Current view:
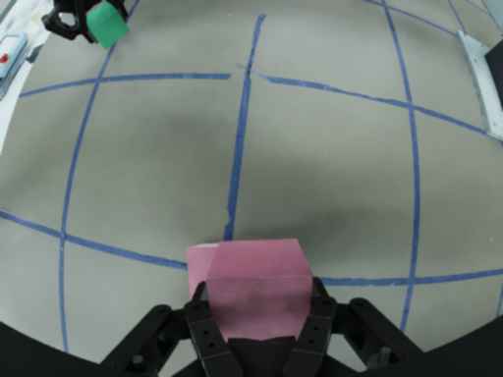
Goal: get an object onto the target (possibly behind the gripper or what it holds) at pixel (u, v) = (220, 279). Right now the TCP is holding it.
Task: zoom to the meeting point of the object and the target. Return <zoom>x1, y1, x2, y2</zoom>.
<zoom>140, 107, 410, 377</zoom>
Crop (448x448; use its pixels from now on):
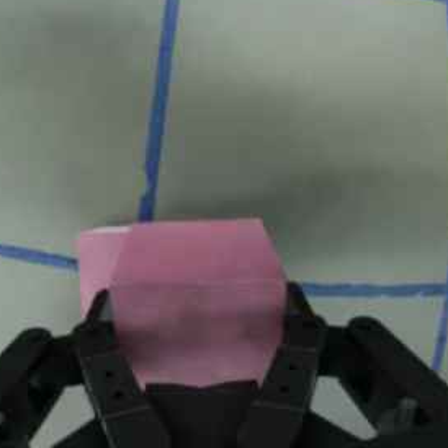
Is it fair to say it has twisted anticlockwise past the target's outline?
No
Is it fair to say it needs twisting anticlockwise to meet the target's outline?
Yes
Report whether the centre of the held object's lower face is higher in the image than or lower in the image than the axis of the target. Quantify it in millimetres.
9.8 mm higher
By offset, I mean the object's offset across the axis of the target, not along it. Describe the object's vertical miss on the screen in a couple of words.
Too far up
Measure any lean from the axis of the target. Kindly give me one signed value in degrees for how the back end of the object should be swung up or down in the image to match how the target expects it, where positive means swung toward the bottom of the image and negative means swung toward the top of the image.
-18°
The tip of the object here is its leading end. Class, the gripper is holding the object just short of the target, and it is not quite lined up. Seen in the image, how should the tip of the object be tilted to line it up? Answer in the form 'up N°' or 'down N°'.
down 18°
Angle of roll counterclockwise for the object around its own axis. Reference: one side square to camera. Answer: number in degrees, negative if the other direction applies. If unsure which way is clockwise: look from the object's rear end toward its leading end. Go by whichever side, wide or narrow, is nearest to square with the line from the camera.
0
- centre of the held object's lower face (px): x=197, y=275
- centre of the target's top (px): x=133, y=286
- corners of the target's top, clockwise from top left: x=74, y=233, x=184, y=227, x=193, y=336, x=85, y=339
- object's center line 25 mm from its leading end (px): x=198, y=302
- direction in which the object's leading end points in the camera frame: [0.01, -0.15, 0.99]
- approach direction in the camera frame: [0.01, 0.16, 0.99]
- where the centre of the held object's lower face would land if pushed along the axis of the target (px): x=196, y=269
